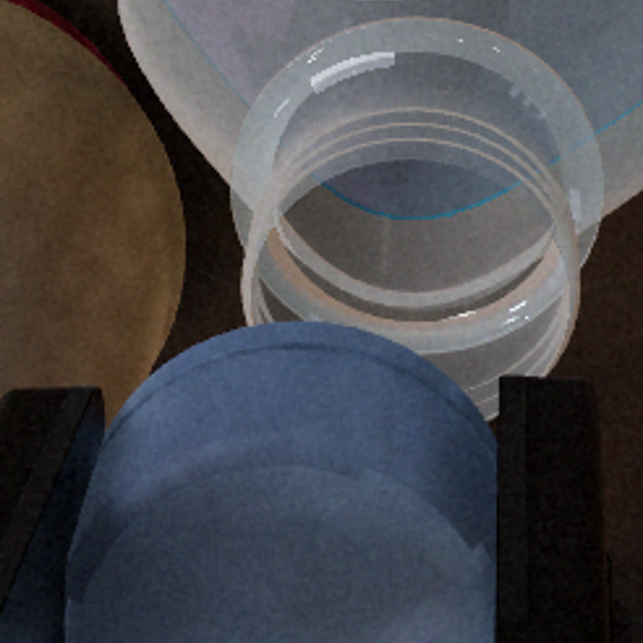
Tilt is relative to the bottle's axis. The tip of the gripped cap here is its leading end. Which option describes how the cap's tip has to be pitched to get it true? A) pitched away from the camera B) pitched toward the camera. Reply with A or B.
B
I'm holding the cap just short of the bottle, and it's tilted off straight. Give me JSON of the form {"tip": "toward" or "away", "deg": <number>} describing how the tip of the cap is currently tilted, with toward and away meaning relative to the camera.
{"tip": "away", "deg": 6}
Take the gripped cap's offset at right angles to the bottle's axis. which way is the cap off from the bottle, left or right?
left
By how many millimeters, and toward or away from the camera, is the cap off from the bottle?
7.3 mm away from the camera.
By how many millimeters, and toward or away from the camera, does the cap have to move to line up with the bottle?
7.3 mm toward the camera.
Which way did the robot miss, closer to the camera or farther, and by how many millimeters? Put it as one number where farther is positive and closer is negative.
+7.3 mm
